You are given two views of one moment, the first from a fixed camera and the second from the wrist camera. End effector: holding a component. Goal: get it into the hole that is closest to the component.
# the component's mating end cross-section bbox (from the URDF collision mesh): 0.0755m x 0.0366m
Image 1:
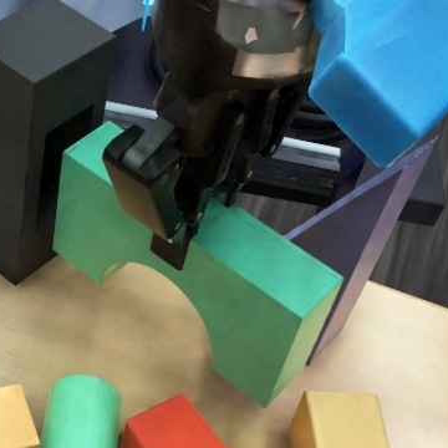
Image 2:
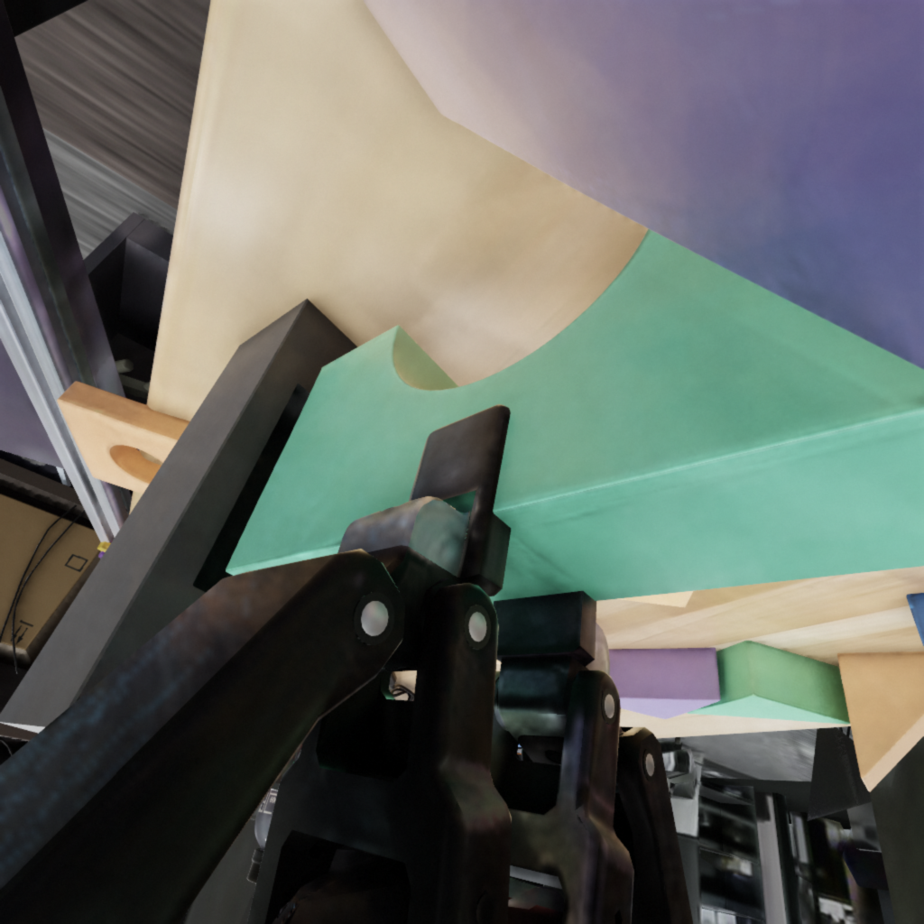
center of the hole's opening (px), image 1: (63, 171)
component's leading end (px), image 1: (79, 186)
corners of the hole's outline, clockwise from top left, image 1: (45, 133), (93, 103), (78, 205), (34, 235)
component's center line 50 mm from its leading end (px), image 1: (148, 235)
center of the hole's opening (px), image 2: (299, 502)
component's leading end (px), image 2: (325, 487)
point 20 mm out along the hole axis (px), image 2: (339, 489)
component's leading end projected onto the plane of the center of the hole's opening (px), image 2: (302, 495)
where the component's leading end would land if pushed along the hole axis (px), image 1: (63, 175)
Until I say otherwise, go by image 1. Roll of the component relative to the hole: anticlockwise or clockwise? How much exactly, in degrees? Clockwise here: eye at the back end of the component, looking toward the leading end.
anticlockwise, 1°
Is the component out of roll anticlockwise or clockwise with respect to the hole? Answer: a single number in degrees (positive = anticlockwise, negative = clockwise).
+1
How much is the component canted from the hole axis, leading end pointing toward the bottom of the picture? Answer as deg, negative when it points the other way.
0
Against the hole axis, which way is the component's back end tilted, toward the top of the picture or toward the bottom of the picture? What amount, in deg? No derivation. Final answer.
0°
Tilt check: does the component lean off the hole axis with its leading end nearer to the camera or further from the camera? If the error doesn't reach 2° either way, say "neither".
neither
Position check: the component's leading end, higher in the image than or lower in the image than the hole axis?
lower
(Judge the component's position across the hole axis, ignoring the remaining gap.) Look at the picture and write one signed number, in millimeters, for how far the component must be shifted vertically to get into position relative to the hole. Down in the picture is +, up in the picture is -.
-1.6 mm
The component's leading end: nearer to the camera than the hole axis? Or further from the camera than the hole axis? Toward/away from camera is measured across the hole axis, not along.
further
